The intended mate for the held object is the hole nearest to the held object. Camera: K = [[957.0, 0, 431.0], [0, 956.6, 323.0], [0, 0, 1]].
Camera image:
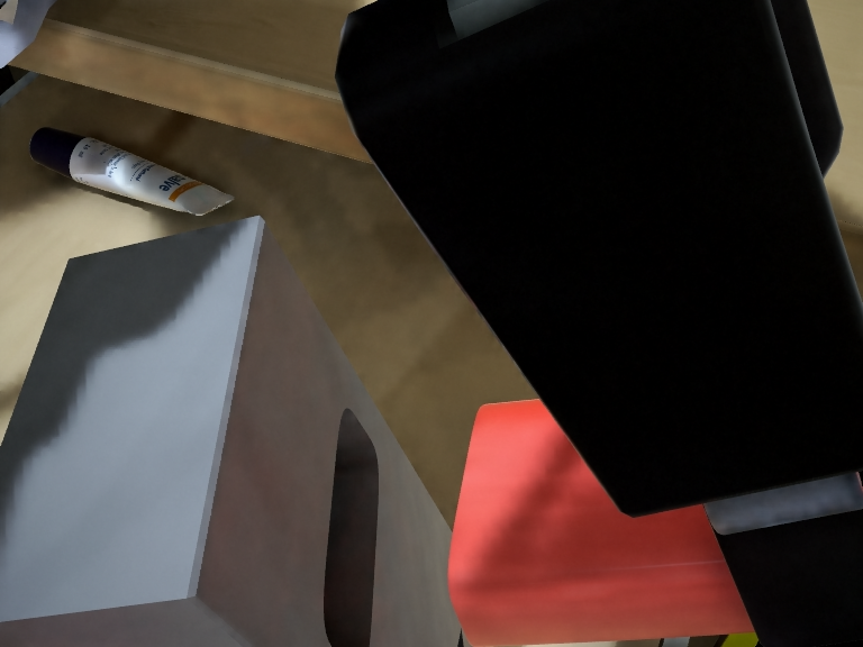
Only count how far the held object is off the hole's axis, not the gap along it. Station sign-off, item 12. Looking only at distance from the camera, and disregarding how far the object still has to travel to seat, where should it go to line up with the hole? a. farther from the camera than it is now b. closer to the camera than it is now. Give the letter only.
a
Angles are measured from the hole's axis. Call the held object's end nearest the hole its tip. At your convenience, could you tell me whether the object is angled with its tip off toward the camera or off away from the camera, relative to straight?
Away
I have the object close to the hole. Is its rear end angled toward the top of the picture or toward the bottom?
Bottom
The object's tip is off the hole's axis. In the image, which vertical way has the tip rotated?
Up
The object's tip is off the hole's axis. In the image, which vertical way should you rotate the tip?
Down
